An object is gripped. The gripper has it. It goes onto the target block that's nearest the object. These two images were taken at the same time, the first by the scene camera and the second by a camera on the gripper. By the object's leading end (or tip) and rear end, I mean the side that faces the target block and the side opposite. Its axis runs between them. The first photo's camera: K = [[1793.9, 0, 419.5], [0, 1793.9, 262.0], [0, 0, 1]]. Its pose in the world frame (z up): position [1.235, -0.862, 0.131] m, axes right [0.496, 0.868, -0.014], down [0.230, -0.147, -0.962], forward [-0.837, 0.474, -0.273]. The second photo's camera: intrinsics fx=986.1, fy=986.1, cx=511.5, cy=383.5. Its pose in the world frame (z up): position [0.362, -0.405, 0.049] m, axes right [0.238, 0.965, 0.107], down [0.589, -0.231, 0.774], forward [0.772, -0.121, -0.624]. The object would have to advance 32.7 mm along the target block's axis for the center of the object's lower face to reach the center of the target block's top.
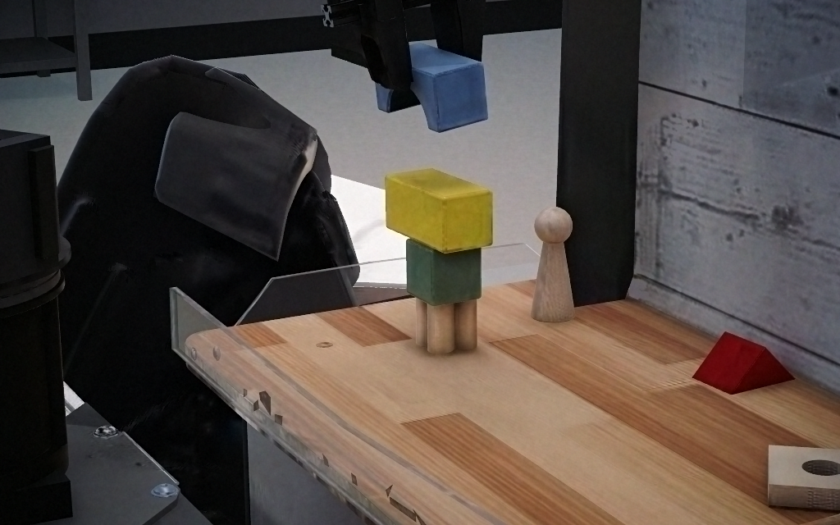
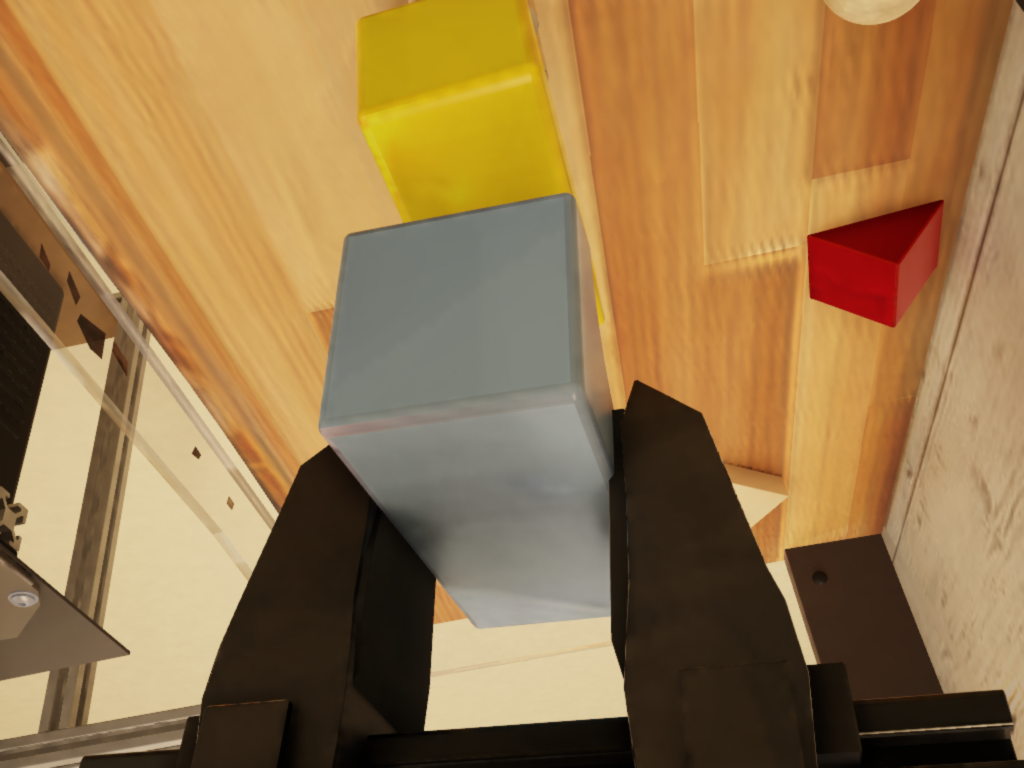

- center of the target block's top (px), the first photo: (437, 181)
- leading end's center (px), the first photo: (432, 114)
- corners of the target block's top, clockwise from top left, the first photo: (383, 173), (432, 167), (494, 189), (443, 197)
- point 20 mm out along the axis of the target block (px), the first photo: (437, 142)
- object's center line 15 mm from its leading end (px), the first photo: (429, 85)
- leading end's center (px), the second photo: (517, 352)
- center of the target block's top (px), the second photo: (497, 237)
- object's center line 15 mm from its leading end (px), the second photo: (517, 441)
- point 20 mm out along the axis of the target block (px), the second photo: (509, 323)
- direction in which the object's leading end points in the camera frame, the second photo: [0.00, -0.82, 0.57]
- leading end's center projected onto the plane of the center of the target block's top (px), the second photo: (495, 203)
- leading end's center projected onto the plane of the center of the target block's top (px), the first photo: (433, 178)
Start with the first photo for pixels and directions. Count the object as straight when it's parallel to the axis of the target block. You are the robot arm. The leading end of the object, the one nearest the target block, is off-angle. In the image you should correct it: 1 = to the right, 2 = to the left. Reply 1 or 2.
2
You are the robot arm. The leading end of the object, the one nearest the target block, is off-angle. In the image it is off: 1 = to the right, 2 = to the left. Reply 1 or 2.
1
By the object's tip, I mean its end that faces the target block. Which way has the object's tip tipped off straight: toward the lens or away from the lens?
Away from the lens, by 5.6°.
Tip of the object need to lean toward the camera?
Yes
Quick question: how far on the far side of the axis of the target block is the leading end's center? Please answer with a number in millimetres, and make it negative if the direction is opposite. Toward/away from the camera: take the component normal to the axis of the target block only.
7.3
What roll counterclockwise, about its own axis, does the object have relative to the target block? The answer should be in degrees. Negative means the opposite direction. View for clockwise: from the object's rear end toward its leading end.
1.2
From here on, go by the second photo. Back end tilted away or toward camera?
away
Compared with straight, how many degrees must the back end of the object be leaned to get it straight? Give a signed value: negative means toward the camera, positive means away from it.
-3.4°
